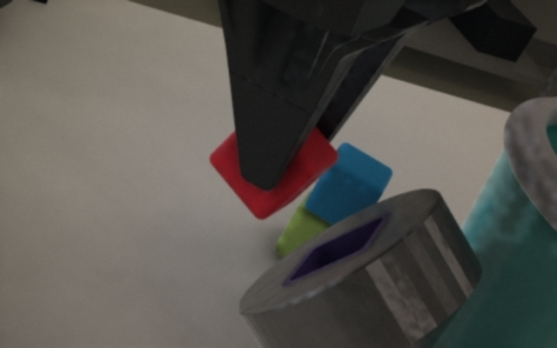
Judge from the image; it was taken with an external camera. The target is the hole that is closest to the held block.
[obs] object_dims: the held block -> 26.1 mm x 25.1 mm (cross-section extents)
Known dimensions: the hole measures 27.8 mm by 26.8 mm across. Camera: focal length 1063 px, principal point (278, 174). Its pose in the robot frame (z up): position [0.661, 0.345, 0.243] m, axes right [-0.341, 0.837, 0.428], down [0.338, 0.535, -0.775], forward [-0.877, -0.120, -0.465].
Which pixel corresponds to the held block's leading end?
(301, 190)
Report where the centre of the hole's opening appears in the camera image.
(337, 248)
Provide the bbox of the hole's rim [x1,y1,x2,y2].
[287, 215, 385, 282]
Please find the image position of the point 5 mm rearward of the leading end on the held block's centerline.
(291, 177)
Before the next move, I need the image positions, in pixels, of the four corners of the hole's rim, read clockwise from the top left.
(314, 247), (385, 215), (361, 249), (287, 282)
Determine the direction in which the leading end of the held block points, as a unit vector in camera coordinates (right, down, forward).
[0.64, 0.76, -0.10]
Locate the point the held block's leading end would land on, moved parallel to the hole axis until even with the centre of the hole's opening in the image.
(336, 248)
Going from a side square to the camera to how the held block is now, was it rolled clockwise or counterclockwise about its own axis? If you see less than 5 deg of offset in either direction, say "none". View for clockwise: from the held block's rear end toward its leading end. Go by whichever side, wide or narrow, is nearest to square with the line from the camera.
clockwise
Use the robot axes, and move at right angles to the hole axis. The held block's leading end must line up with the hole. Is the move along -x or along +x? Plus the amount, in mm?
0 mm
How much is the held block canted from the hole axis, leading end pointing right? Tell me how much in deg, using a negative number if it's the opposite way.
9.3
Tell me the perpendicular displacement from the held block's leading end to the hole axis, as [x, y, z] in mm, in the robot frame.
[0.3, 0.1, 0.2]
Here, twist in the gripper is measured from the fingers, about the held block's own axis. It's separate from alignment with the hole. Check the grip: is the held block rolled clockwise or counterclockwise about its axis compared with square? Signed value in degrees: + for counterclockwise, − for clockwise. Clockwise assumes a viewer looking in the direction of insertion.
1.2
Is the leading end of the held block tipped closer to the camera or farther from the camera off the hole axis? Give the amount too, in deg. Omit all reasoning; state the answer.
13.1 deg closer
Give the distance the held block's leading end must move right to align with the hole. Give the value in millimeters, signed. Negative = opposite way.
0
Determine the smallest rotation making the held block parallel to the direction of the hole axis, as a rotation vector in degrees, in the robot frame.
[-14, 4, 6]
